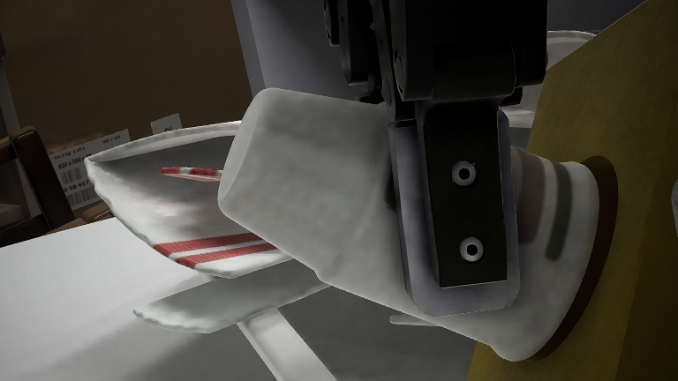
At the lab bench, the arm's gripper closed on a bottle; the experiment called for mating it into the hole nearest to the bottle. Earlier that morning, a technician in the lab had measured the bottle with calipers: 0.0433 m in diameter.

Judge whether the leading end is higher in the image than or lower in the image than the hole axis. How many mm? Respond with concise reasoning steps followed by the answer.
Leading end at [548, 263], hole at [562, 257]
Gap along the axis ≈ 2.2 mm
Pushed straight in, it lands at [557, 266]
Its miss has a component of 10.3 px toward the bottom of the picture
Scale that way ≈ 4.82 px/mm
Offset = 10.3 / 4.82 = 2.1 mm
Answer: 2.1 mm lower
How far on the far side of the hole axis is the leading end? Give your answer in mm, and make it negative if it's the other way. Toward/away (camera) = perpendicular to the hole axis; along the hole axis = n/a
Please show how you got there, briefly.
Leading end at [548, 263], hole at [562, 257]
Gap along the axis ≈ 2.2 mm
Pushed straight in, it lands at [557, 266]
Its miss has a component of 1.5 px to the far side
Scale that way ≈ 1.73 px/mm
Offset = 1.5 / 1.73 = 0.9 mm
Answer: 0.9
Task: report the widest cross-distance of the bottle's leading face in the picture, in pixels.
209
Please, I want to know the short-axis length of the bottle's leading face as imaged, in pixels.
73
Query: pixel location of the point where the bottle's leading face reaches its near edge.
[584, 277]
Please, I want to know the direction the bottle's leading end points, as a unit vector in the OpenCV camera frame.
[0.92, 0.34, 0.21]
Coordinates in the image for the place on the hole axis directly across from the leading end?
[553, 254]
